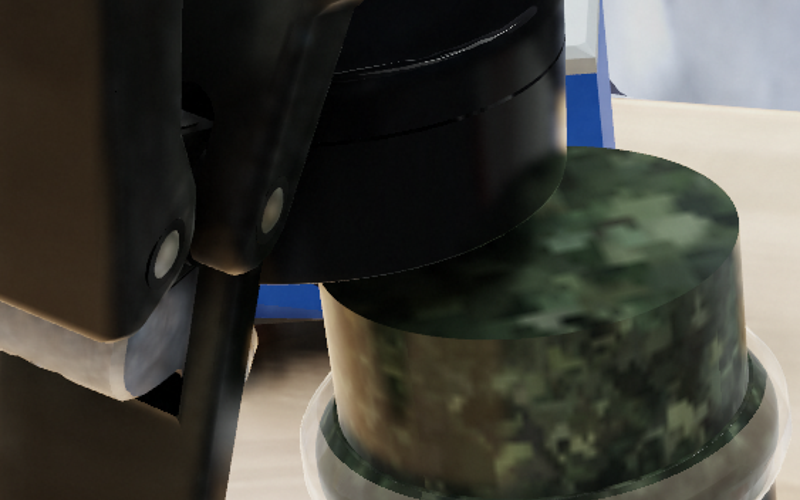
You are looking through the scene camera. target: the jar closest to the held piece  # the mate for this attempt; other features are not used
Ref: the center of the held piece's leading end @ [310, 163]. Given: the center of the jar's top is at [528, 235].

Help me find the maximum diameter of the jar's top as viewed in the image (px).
425 px
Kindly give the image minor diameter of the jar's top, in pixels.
189 px
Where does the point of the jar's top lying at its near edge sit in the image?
[550, 336]
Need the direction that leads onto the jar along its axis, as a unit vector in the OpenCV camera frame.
[0.06, 0.90, 0.43]
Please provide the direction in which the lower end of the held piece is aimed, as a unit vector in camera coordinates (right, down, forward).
[-0.02, 0.90, 0.44]
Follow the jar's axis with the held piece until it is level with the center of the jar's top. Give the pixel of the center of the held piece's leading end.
[320, 234]
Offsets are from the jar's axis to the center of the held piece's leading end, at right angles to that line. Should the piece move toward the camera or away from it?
toward
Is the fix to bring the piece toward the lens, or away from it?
Toward the lens, 5.9 mm.
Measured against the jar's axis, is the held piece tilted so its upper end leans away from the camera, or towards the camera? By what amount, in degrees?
towards, 1°
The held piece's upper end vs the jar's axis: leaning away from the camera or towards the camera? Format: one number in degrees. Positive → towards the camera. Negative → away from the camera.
1
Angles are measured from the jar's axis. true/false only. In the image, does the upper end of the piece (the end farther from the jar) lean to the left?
false
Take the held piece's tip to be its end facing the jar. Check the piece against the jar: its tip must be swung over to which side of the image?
Right
